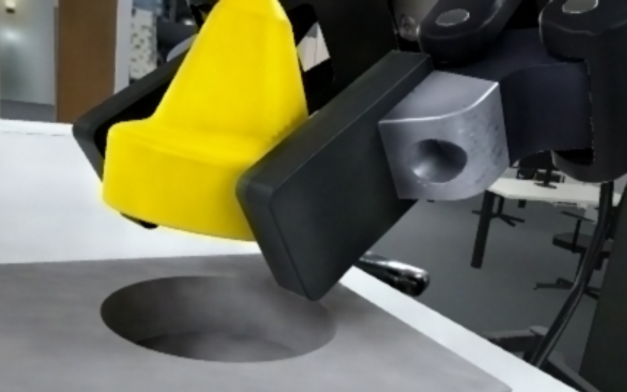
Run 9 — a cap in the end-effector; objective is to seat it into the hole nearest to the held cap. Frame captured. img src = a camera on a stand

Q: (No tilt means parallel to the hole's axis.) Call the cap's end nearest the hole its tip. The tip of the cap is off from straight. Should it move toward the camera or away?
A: away
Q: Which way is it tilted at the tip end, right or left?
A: left
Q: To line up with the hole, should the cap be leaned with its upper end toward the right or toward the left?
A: Its upper end should be leaned toward the left.
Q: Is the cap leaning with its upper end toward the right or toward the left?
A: Its upper end is leaning toward the right.
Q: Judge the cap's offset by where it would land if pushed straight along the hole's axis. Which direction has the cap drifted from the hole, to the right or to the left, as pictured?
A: It has drifted to the left.
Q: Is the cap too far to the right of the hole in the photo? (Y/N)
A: N
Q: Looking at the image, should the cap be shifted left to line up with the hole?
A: No
